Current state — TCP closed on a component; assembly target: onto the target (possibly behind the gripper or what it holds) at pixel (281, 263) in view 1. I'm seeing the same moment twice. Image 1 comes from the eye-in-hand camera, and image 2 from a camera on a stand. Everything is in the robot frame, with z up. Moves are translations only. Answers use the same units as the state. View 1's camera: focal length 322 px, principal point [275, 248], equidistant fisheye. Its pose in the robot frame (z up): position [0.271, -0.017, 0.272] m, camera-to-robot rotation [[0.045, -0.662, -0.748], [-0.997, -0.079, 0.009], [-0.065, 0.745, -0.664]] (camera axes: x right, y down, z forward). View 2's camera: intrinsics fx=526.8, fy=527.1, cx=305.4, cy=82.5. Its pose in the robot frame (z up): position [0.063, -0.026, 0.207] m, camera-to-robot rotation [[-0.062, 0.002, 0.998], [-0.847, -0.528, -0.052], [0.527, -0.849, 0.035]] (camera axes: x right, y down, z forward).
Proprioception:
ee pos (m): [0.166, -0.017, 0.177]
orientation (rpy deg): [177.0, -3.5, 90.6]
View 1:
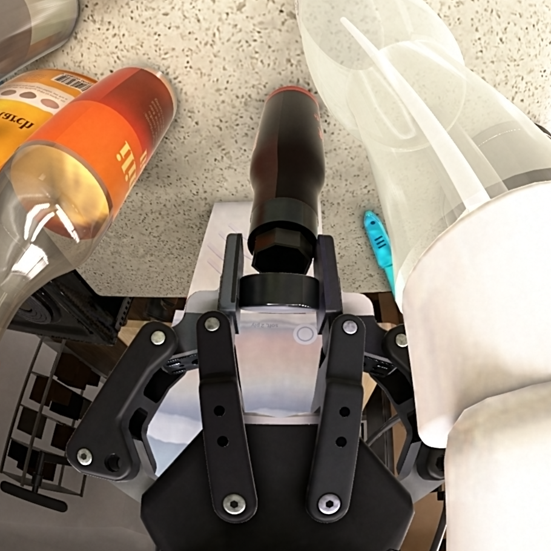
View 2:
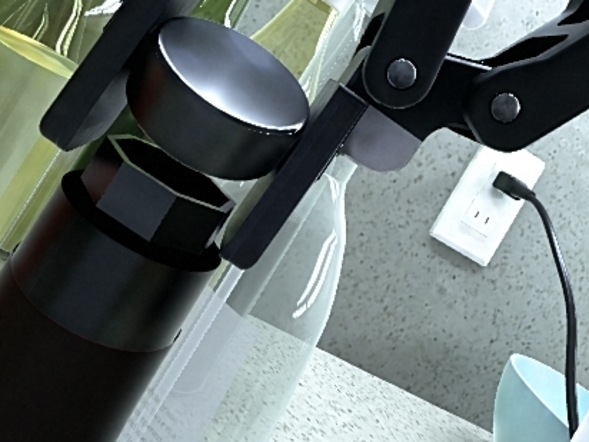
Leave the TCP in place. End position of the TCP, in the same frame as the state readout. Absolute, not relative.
[0.166, -0.017, 0.177]

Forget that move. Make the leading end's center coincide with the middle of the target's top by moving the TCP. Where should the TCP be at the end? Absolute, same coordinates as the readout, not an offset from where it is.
[0.163, -0.017, 0.166]

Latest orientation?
[177.0, -3.5, 90.6]
